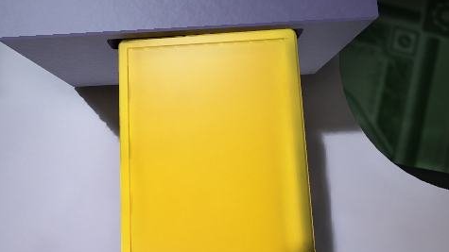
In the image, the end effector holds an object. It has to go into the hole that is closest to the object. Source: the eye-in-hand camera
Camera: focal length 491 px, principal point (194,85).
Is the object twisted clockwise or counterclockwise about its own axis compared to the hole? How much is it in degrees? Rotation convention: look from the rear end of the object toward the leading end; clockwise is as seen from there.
7° counterclockwise
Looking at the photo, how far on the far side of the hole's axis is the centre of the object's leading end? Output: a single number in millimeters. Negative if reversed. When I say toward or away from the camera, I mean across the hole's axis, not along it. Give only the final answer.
-5.1
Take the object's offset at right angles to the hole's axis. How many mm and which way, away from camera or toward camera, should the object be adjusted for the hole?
5.1 mm away from the camera.
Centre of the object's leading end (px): (205,34)
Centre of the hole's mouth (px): (204,39)
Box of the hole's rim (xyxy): [104, 28, 305, 49]
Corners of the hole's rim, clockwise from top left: (104,39), (305,28), (297,39), (112,49)
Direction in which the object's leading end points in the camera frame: [-0.04, -0.98, 0.18]
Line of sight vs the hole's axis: 75°
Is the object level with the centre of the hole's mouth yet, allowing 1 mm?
Yes
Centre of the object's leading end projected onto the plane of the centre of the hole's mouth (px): (205,33)
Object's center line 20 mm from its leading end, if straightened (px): (210,126)
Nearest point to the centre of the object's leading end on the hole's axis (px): (204,40)
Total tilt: 1°
